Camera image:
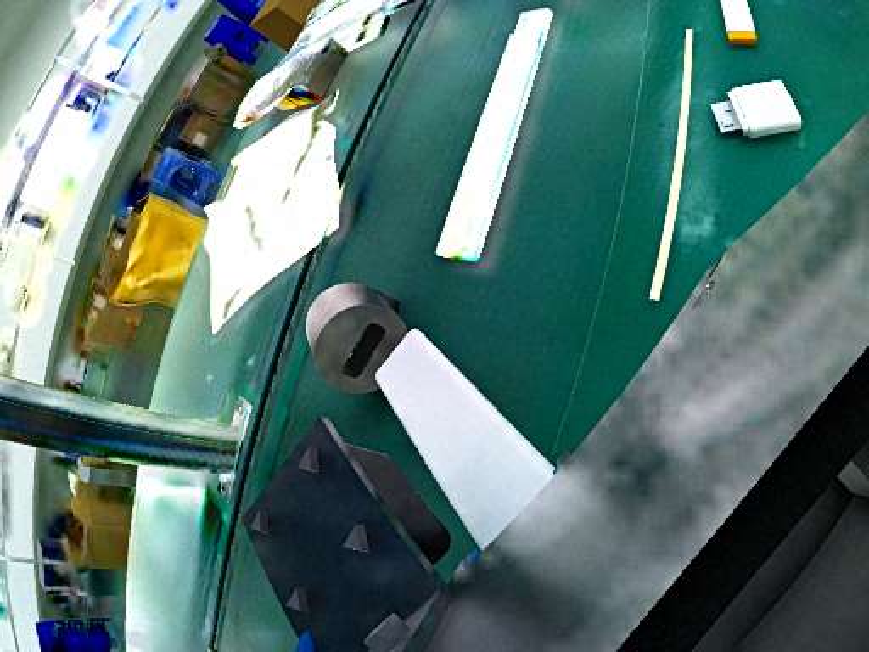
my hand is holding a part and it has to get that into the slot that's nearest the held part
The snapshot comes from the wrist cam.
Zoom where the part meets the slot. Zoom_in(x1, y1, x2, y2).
zoom_in(240, 220, 520, 500)
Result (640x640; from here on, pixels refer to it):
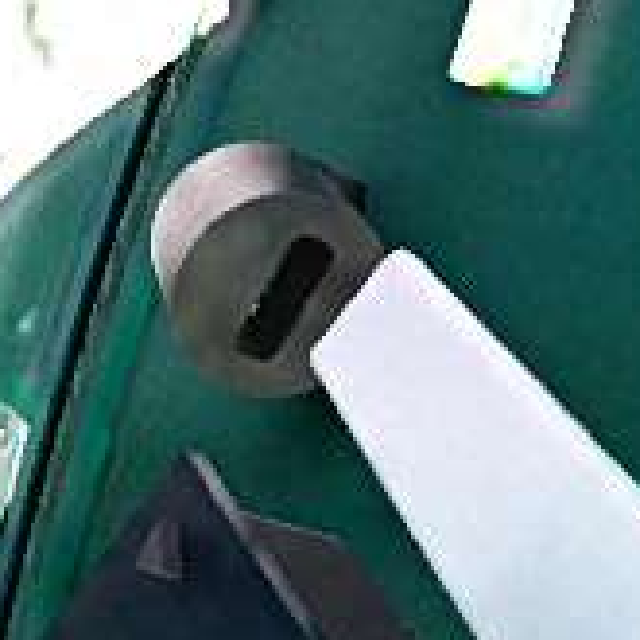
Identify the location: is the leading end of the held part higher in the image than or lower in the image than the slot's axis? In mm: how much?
higher, 12.5 mm
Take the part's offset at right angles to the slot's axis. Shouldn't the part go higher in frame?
No
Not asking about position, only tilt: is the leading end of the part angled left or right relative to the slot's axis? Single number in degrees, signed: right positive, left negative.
0
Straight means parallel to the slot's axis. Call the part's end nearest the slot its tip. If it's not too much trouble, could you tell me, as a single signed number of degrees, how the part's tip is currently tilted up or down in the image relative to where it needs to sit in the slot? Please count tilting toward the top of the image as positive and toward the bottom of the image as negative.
-2°
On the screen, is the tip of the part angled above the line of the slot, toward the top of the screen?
No
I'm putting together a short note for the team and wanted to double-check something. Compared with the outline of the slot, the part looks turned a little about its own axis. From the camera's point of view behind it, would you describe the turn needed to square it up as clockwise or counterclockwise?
Counterclockwise
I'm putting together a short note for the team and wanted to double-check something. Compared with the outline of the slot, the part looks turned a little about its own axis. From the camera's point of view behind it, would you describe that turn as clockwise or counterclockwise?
Clockwise
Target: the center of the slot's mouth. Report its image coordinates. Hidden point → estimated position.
x=283, y=299
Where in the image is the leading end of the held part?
x=366, y=313
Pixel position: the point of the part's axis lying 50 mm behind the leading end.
x=434, y=403
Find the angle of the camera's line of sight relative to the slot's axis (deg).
29 degrees
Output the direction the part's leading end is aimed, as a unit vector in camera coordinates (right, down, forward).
[-0.38, -0.35, 0.86]
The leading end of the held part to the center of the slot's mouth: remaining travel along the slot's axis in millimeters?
40.5 mm
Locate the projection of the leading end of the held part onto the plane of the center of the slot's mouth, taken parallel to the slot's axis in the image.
x=324, y=255
